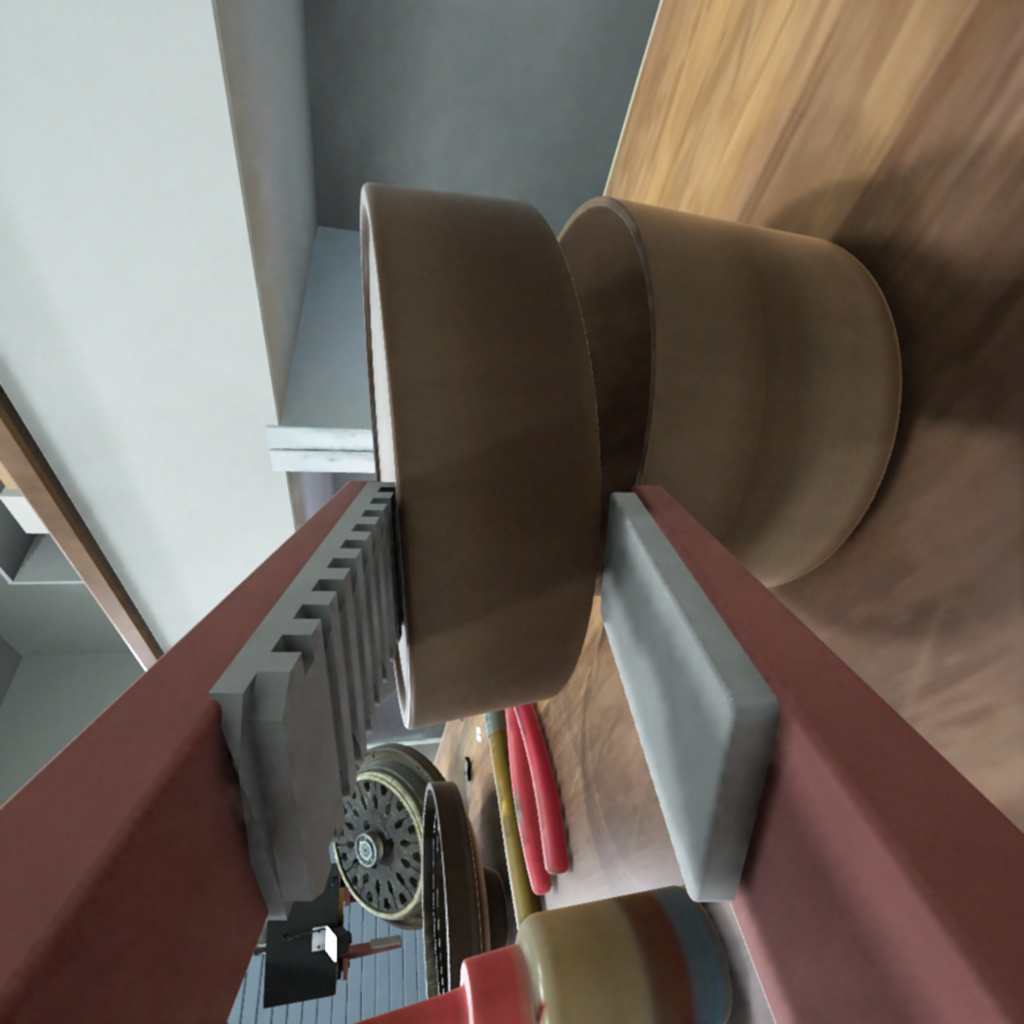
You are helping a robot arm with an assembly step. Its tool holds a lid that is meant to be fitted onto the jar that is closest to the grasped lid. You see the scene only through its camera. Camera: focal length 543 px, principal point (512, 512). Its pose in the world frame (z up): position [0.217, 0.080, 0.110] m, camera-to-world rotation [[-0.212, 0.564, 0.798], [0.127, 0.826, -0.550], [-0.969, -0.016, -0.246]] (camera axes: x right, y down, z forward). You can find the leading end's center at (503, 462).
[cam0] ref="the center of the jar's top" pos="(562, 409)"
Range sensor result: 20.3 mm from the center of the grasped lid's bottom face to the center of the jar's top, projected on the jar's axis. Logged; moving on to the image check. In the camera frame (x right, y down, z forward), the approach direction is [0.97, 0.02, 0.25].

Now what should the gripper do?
Tilt the lid's tail end 5° up in the image, pivoting on its leading end. Shift the lid 13.1 mm up in the image and 23.0 mm farther from the camera. Then slide it straight on.
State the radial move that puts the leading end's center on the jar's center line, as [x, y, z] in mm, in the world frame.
[7.8, -25.3, 0.0]
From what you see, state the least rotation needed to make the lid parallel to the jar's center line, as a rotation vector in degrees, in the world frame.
[5, -2, 0]
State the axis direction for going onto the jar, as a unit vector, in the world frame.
[0.00, 0.00, -1.00]
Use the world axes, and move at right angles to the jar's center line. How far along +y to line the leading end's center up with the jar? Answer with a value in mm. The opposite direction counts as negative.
-25.3
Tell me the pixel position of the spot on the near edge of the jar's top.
(654, 401)
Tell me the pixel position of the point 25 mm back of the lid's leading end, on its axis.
(384, 469)
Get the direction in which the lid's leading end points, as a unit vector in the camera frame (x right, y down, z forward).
[0.96, -0.08, 0.26]
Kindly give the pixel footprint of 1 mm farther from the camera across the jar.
1.3
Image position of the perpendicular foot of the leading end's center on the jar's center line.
(485, 403)
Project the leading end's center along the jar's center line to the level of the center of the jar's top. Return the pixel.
(592, 466)
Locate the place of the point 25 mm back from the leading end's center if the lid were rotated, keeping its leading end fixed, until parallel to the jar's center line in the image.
(383, 457)
